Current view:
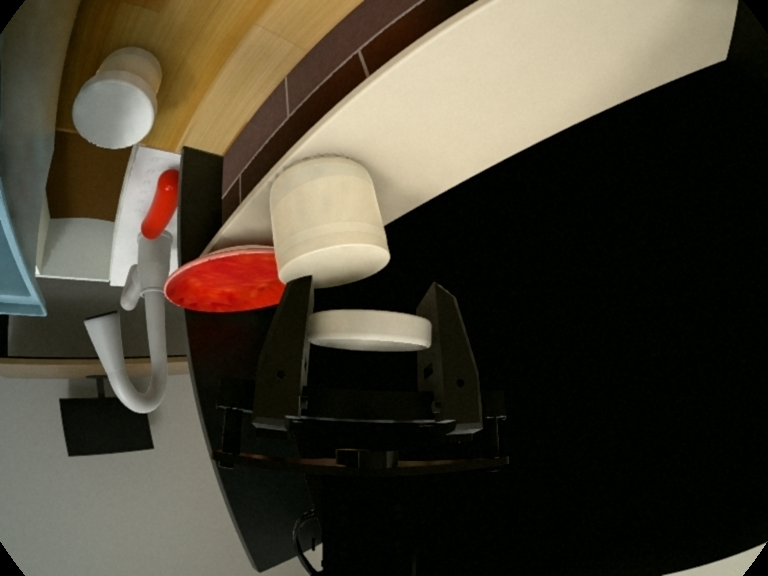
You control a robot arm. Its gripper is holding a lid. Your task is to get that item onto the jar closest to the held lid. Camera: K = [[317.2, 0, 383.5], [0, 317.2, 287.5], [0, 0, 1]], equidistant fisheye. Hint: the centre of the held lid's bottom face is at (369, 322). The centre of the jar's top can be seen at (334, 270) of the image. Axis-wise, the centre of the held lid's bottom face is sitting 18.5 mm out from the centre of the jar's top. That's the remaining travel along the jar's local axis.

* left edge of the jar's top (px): (280, 281)
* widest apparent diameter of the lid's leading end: 123 px
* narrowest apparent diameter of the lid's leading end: 21 px
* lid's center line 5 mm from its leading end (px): (369, 335)
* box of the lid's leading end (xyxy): [308, 309, 431, 331]
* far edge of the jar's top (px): (339, 285)
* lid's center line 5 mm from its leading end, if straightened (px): (372, 335)
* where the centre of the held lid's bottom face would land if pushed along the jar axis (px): (359, 275)
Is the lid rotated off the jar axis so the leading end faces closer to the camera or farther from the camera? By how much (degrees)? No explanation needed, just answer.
0°
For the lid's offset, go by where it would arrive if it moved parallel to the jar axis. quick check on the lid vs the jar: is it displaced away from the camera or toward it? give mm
away from the camera, 11.3 mm
